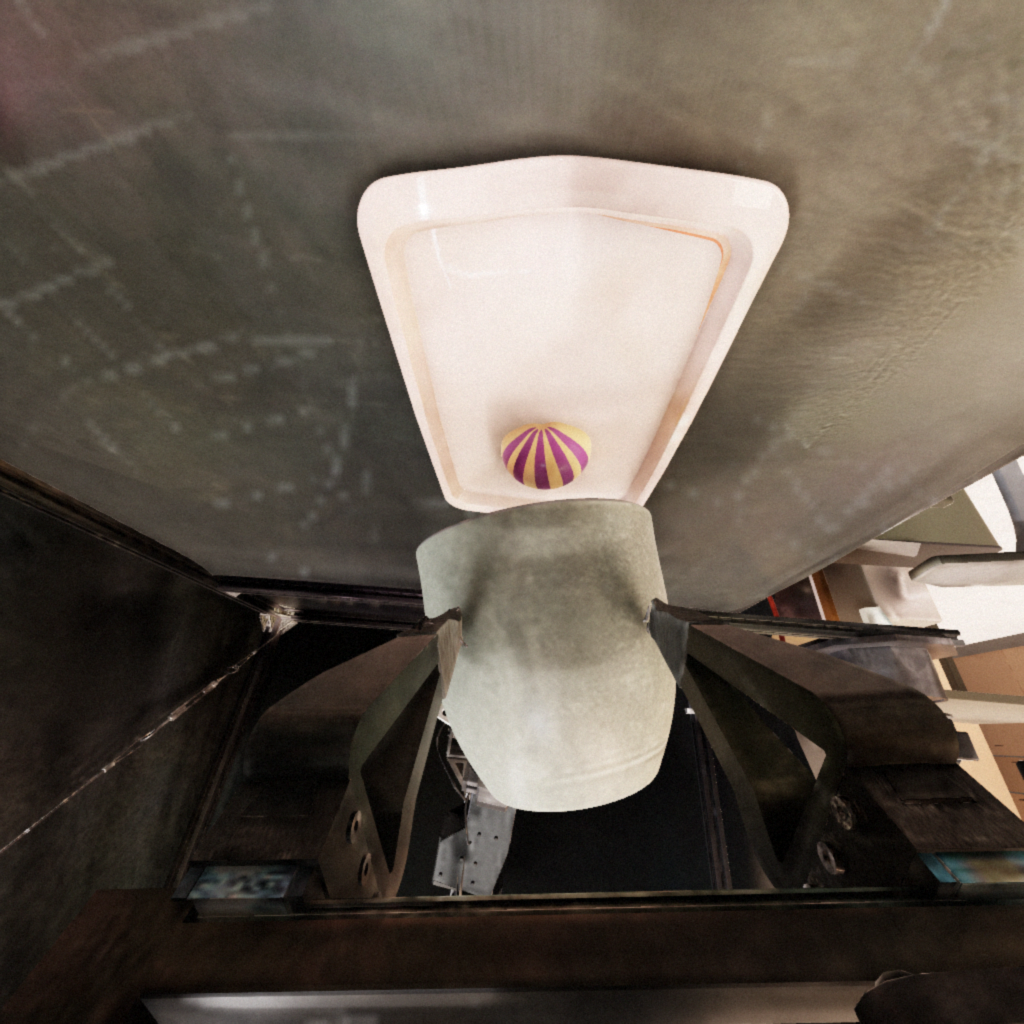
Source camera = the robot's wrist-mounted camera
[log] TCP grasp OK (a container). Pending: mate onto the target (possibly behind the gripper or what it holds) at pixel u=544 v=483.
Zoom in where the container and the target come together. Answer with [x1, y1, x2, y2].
[360, 300, 750, 690]
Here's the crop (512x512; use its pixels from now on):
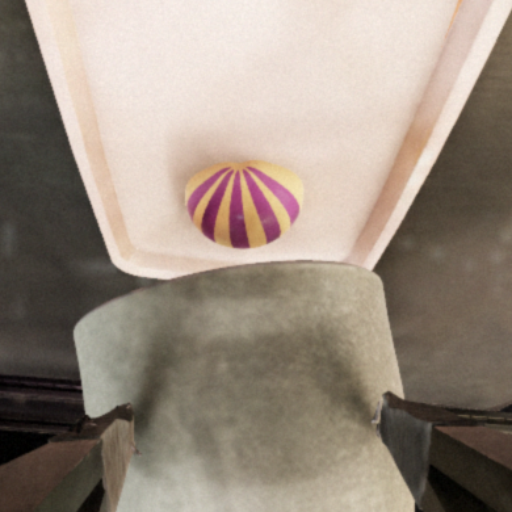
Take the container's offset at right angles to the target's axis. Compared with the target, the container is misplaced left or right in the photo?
Left
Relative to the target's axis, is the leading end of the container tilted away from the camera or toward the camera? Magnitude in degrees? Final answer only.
12 deg toward
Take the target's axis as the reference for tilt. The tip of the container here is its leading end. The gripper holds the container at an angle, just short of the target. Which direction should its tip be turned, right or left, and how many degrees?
Right, 13 degrees
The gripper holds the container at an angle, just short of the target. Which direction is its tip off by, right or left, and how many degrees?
Left, 13 degrees
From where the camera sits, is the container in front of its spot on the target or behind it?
in front
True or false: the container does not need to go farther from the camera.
False
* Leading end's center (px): (228, 314)
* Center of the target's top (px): (241, 241)
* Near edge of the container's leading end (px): (238, 261)
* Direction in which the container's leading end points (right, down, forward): [-0.14, -0.94, 0.32]
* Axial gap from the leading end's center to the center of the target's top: 0.0387 m
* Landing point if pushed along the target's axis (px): (233, 237)
